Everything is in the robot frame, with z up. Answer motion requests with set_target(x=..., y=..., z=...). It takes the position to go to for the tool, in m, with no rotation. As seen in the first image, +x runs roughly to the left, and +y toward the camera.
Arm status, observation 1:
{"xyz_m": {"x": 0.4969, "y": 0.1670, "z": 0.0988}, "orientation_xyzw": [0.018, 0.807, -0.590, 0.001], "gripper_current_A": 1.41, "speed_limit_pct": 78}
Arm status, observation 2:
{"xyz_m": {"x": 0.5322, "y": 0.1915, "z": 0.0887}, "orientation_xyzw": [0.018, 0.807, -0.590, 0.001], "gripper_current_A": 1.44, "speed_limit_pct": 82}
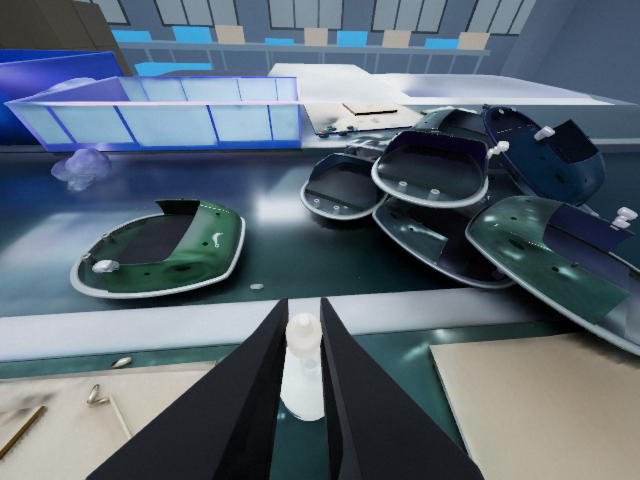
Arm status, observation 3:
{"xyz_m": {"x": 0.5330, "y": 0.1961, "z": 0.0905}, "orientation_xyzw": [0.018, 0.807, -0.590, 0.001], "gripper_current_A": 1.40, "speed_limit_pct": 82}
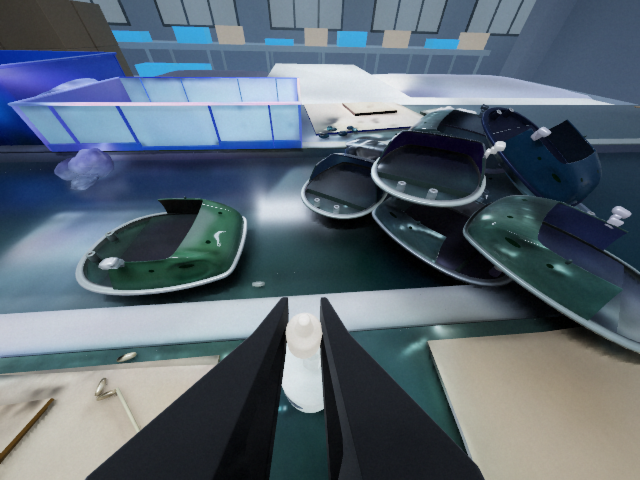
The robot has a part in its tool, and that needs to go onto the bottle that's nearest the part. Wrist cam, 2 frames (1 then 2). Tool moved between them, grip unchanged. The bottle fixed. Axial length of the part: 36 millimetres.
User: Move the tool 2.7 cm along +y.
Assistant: set_target(x=0.5330, y=0.2231, z=0.0905)
